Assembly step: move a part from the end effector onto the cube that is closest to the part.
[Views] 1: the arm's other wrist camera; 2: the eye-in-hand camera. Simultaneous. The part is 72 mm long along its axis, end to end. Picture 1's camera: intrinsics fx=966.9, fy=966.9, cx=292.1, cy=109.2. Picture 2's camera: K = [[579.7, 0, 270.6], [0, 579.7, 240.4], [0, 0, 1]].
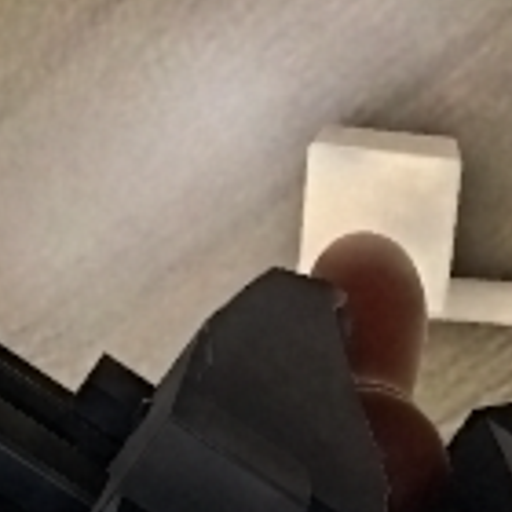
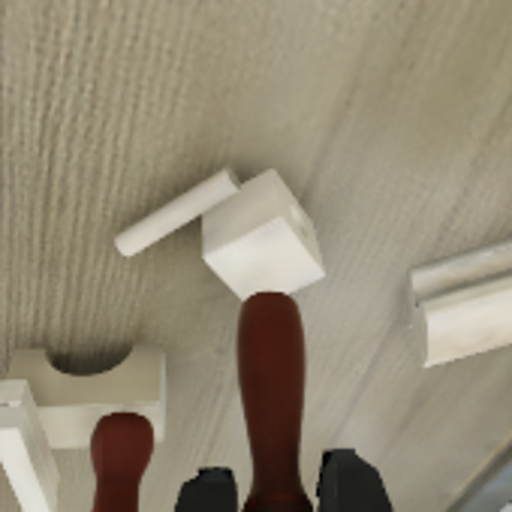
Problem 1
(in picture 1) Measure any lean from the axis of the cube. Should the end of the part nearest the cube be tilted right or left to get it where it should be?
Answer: right
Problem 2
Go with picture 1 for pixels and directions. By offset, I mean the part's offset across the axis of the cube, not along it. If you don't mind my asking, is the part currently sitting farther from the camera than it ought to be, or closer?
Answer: farther
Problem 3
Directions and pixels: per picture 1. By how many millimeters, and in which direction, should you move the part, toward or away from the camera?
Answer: 3.2 mm toward the camera
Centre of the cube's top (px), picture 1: (376, 231)
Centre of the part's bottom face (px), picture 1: (364, 279)
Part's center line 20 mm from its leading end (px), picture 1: (364, 323)
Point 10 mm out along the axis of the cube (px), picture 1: (374, 245)
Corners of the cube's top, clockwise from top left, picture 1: (307, 144), (462, 161), (445, 317), (294, 298)
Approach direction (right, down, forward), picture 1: [0.13, -0.13, 0.98]
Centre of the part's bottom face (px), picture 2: (269, 309)
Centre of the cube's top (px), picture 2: (265, 268)
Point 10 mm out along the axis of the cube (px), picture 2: (268, 291)
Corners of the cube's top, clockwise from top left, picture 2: (201, 259), (282, 218), (326, 278), (251, 313)
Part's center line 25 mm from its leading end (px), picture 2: (272, 383)
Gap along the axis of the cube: 20.6 mm
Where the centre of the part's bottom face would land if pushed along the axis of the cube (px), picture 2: (263, 261)
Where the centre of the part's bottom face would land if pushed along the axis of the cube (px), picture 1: (371, 246)
